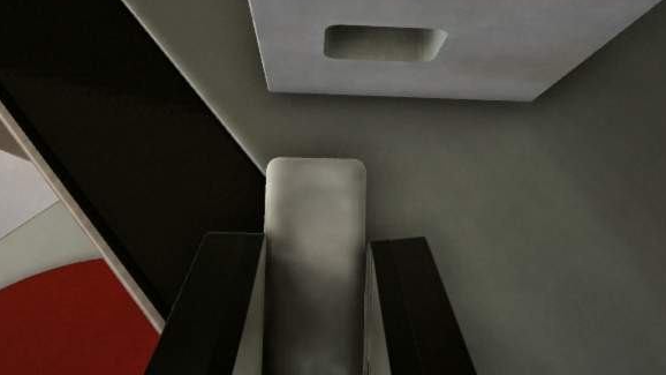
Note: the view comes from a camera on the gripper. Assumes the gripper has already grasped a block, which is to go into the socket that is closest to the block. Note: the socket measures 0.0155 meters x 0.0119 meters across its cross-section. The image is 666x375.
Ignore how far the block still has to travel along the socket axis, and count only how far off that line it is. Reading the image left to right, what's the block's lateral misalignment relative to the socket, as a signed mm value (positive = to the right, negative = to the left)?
-8.2 mm
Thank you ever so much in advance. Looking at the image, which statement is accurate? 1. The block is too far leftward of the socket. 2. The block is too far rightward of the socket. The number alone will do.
1
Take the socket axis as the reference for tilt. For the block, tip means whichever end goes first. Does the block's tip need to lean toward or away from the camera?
It needs to lean away from the camera.
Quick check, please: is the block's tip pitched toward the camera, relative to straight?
Yes
